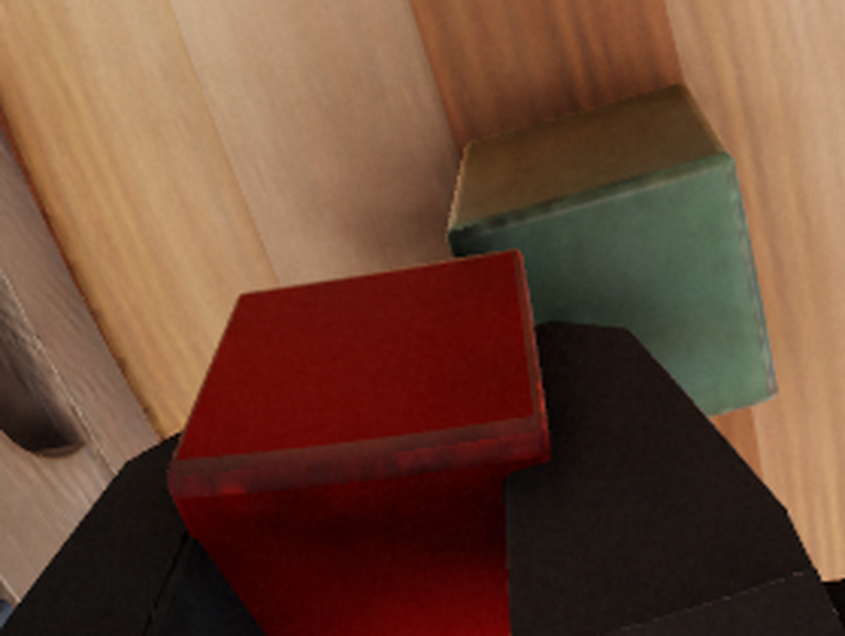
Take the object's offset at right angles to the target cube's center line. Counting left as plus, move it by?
-22.1 mm

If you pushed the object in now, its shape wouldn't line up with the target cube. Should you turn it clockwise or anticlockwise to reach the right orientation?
Turn it anticlockwise.

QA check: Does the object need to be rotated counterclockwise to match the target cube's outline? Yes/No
Yes

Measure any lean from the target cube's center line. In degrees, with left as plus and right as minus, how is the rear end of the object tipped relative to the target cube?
-4°

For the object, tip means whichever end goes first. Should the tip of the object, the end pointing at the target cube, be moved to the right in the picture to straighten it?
Yes

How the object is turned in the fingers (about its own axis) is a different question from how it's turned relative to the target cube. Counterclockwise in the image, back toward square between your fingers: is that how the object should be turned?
Yes

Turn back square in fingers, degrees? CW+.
-8°

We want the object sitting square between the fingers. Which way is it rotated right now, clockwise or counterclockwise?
Right now it's rotated clockwise, by 8°.

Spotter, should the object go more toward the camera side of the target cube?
Yes

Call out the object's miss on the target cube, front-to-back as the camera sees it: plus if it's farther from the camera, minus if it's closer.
+7.0 mm

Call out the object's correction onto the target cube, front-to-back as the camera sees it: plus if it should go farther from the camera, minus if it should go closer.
-7.0 mm
